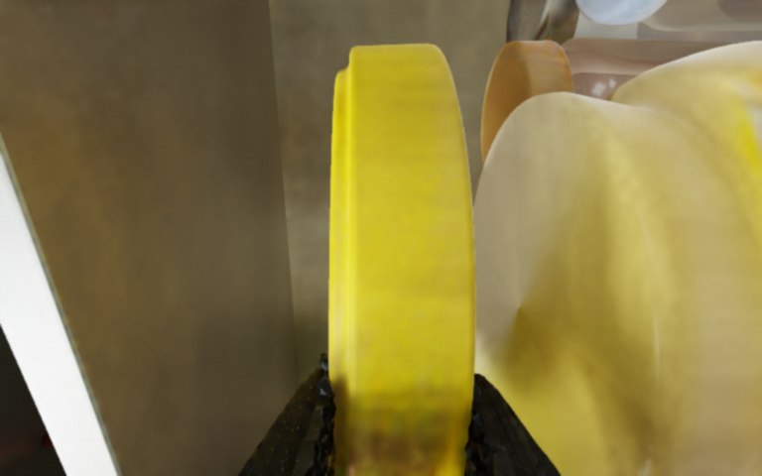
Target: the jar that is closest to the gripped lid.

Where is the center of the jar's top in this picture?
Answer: (514, 311)
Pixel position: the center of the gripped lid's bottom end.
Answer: (418, 279)
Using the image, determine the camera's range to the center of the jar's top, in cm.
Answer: 12.9 cm
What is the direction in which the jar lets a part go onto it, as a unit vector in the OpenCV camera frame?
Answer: [1.00, -0.01, 0.07]
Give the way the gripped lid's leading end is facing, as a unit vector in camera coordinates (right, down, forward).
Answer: [1.00, 0.00, 0.06]
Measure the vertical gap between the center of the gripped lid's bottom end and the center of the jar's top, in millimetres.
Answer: 24.7
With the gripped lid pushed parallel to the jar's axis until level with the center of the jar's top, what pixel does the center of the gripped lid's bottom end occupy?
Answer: (507, 278)
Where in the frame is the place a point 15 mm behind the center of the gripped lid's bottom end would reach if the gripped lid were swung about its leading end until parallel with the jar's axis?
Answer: (363, 280)
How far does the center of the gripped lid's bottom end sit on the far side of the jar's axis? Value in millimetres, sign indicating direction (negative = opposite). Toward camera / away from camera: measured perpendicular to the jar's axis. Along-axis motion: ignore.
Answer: 3.9
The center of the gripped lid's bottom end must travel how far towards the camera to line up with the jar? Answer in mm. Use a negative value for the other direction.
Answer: 3.9
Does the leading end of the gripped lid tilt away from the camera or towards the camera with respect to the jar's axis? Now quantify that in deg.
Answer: 1 deg towards
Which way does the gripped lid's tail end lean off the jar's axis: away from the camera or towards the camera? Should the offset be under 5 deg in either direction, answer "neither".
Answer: neither
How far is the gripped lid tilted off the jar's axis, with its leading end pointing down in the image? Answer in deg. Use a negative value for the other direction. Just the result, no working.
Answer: 1
